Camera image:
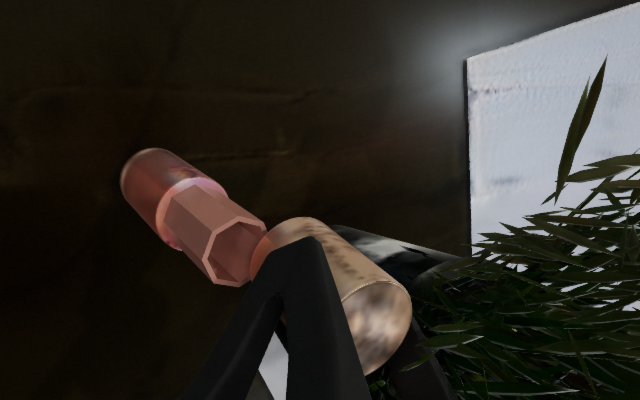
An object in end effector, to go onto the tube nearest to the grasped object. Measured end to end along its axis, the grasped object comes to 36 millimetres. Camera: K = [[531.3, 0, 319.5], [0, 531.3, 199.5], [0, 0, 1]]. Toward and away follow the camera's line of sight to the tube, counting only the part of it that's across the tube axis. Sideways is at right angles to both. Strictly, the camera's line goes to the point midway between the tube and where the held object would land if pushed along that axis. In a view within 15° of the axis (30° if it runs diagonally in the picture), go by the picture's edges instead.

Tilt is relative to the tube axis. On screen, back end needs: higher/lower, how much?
Higher, 5°
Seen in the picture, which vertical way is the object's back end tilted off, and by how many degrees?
Down, 5°
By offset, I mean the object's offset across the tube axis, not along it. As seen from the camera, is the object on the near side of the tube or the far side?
far
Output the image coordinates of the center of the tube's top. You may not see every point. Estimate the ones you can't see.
[238, 252]
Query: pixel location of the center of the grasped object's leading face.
[293, 259]
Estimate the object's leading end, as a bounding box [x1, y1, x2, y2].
[249, 215, 333, 300]
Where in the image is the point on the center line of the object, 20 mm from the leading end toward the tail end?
[330, 296]
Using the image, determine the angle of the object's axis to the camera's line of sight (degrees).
40
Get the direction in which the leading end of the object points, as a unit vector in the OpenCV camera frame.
[-0.50, -0.36, 0.79]
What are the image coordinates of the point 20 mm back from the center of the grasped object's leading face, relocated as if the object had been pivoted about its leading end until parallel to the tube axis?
[334, 290]
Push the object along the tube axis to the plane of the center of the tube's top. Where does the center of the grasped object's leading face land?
[281, 250]
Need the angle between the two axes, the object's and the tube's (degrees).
5
